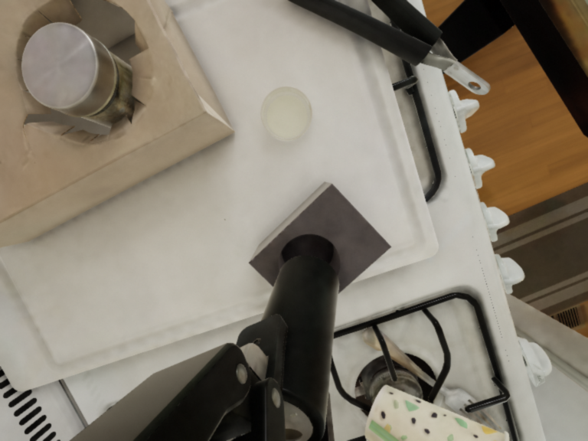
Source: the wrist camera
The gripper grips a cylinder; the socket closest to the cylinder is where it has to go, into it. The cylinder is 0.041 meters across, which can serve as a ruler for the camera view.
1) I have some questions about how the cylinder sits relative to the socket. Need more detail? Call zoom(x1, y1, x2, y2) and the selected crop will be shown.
zoom(200, 190, 410, 400)
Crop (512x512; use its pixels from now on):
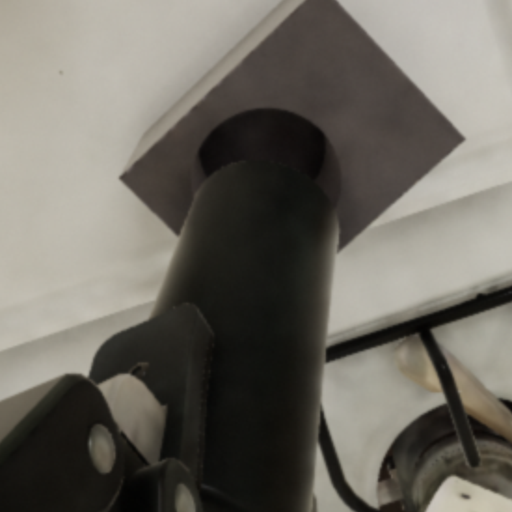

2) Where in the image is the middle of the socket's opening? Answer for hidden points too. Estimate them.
[266, 181]

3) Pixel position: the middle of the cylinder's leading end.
[264, 223]

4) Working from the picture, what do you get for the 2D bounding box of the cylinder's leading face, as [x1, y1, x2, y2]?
[191, 159, 339, 283]

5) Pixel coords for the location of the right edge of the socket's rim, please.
[341, 173]

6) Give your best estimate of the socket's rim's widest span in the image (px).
150 px

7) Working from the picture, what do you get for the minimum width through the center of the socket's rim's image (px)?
144 px

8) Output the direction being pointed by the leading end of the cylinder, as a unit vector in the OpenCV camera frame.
[0.19, -0.40, 0.90]

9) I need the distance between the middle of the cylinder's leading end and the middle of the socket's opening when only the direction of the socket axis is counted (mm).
15.0 mm

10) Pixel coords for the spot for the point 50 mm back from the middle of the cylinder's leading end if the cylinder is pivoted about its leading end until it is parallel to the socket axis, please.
[272, 313]

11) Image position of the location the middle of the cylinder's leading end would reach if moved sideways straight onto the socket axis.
[268, 198]

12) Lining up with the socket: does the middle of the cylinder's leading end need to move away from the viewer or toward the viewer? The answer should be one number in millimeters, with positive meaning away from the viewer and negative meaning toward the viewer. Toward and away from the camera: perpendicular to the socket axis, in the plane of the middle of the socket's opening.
-7.0

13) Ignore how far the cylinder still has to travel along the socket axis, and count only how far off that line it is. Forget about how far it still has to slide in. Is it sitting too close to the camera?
No

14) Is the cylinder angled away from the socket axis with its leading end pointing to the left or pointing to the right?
Right

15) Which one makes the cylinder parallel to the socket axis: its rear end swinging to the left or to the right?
Right

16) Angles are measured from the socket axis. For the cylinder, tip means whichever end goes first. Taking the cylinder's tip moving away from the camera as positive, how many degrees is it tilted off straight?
-14°
